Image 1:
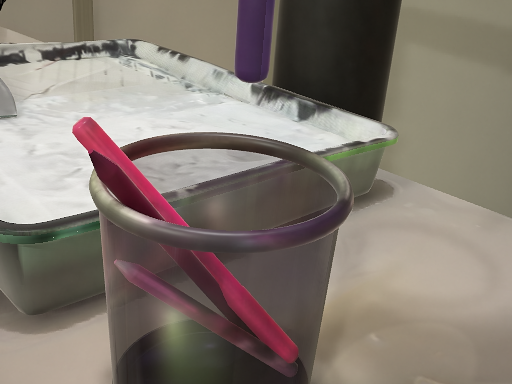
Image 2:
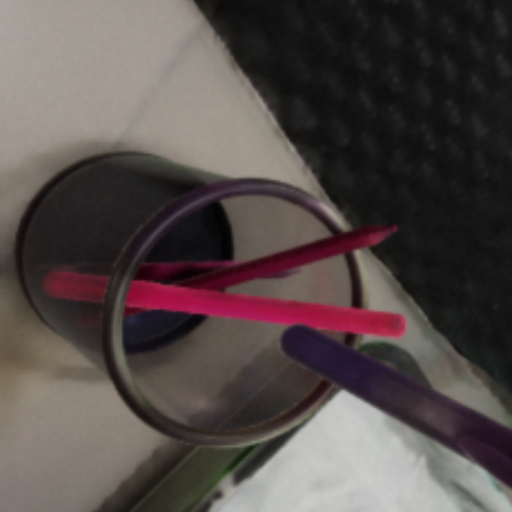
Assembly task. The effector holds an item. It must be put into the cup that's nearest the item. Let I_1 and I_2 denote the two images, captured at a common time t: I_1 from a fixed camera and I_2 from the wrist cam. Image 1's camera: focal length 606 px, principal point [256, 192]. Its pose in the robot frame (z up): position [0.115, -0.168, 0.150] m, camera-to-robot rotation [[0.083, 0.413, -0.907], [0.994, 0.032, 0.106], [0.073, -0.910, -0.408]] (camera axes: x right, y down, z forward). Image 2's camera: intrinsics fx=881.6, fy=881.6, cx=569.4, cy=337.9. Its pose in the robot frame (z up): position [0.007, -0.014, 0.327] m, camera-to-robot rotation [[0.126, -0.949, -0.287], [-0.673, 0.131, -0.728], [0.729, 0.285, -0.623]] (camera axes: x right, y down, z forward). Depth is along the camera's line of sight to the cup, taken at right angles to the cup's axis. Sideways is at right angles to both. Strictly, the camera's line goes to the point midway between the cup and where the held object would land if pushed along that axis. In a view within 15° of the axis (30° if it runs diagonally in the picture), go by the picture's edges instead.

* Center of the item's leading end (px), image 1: [250, 80]
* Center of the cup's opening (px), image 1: [224, 173]
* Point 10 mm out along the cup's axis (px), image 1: [225, 147]
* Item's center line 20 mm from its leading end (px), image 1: [255, 17]
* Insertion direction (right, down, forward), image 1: [-0.07, 0.91, 0.41]
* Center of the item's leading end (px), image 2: [292, 338]
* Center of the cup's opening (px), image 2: [253, 318]
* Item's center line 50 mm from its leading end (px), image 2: [392, 393]
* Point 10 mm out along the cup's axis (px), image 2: [269, 327]
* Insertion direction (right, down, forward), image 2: [-0.73, -0.29, 0.62]
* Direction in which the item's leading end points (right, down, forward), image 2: [-0.72, -0.28, 0.63]
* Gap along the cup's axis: 35.0 mm
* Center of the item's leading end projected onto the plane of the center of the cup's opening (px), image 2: [235, 308]
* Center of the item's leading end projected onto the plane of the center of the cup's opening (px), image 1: [243, 179]
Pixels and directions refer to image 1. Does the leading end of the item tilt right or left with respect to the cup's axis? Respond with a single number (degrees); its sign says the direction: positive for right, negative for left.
-1
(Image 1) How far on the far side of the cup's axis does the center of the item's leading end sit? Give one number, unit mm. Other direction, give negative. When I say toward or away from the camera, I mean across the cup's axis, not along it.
-3.9
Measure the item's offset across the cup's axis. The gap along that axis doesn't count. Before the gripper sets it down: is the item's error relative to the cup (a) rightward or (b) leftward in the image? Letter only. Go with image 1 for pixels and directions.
a
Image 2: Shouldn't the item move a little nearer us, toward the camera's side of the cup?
No
